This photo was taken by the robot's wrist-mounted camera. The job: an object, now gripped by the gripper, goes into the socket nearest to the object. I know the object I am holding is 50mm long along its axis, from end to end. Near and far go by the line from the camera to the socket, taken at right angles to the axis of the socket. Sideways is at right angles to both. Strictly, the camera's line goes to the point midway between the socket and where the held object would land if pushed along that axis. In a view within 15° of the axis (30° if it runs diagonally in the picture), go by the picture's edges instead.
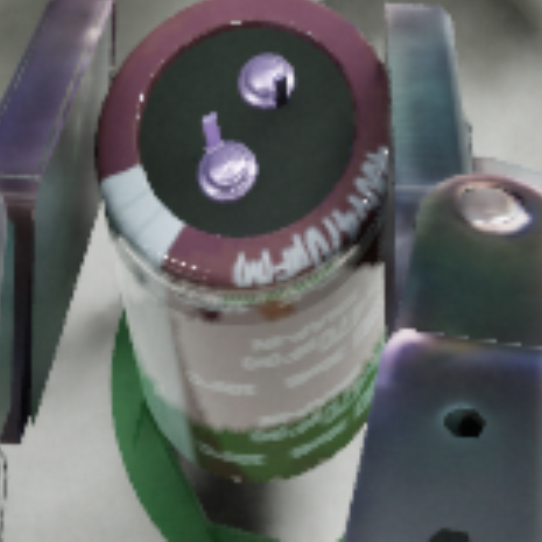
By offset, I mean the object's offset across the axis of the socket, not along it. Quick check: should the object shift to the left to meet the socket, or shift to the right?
It should shift to the right.
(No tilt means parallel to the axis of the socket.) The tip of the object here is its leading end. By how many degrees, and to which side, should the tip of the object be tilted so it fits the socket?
13° to the left
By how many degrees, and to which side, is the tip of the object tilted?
13° to the right
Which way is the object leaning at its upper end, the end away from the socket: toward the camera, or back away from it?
Toward the camera
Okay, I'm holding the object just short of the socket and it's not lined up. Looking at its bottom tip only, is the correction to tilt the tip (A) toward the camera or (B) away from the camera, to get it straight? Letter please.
A
